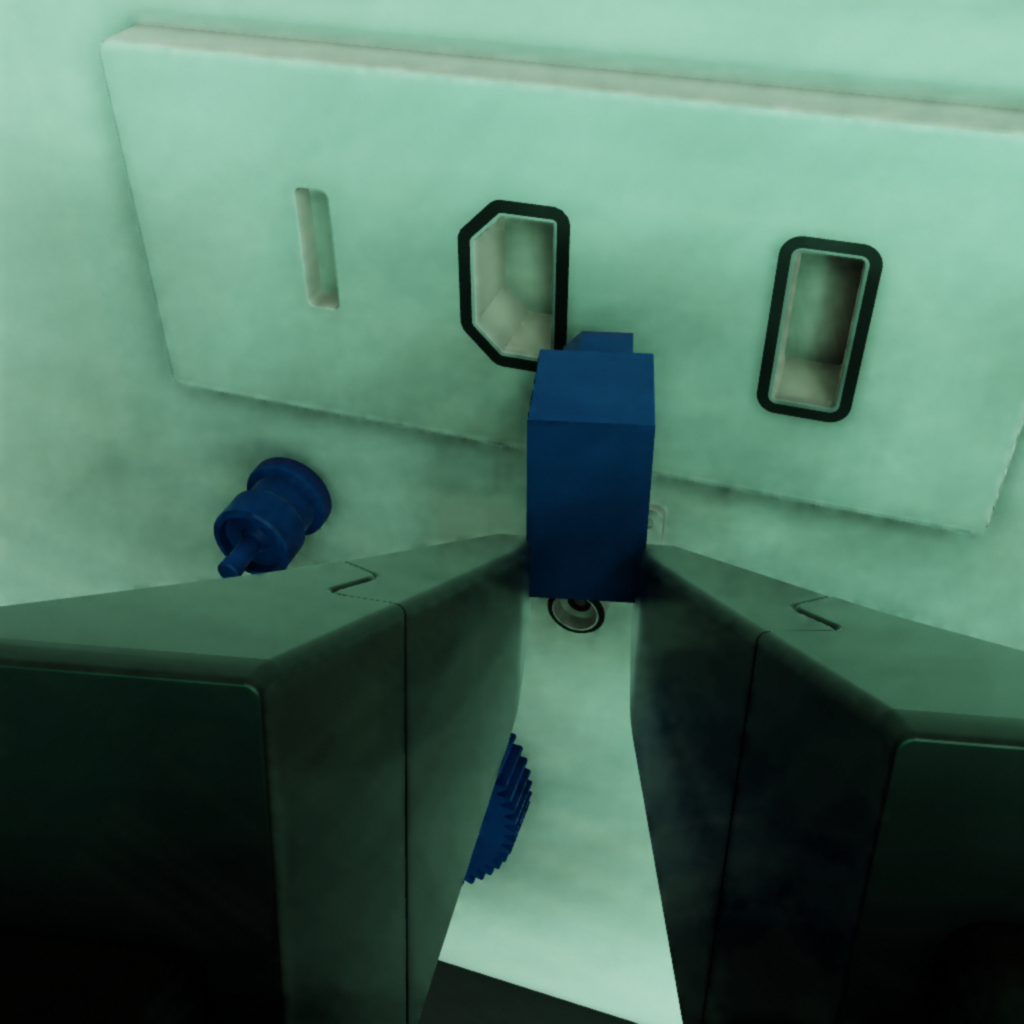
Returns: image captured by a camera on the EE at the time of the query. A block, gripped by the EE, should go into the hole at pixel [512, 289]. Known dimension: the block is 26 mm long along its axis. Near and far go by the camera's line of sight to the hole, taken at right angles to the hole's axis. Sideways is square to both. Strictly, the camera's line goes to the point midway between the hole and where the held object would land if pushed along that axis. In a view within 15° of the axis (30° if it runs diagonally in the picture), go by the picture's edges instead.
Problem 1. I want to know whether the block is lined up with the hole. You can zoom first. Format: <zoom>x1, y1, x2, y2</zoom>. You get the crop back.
<zoom>320, 50, 880, 610</zoom>
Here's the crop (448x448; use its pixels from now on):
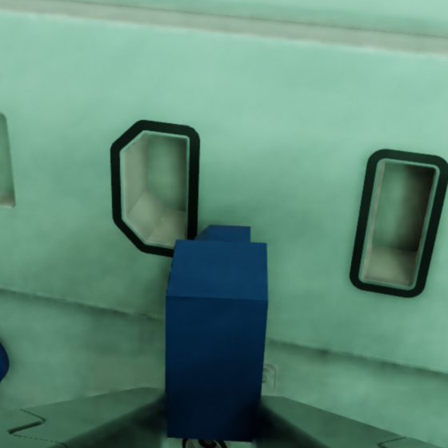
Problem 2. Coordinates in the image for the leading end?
(220, 276)
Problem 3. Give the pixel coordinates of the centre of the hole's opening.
(154, 191)
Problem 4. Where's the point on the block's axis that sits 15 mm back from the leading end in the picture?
(217, 327)
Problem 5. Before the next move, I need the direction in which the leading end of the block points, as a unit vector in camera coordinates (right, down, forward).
[0.10, -0.54, 0.83]
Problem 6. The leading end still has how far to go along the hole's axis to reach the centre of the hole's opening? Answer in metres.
0.0098 m
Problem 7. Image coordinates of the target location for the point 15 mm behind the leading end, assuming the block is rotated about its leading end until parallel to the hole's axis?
(192, 333)
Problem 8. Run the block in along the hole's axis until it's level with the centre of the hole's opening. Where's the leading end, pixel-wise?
(236, 245)
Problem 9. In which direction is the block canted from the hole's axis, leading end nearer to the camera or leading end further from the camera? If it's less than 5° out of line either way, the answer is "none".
Further
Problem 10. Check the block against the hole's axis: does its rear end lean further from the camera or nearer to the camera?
Nearer
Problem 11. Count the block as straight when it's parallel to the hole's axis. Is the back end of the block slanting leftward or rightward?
It slants rightward.
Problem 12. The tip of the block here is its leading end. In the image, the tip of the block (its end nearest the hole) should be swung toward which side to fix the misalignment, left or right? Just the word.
right
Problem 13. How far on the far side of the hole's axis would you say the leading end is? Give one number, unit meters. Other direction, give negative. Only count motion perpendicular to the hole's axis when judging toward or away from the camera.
0.0004
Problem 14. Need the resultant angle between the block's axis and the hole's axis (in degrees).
14
